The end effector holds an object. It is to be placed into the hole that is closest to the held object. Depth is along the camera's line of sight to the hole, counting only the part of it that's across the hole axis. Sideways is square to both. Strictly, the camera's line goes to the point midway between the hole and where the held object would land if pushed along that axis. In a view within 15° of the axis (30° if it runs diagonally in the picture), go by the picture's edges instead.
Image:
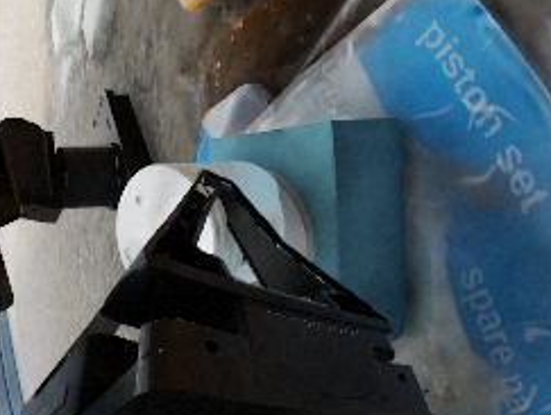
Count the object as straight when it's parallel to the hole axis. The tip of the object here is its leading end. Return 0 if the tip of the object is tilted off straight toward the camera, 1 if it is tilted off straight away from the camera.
1
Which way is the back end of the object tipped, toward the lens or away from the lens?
Toward the lens
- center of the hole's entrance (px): (262, 241)
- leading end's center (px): (238, 222)
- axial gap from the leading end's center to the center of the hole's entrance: 10.3 mm
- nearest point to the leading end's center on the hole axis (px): (244, 244)
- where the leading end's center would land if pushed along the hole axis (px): (257, 219)
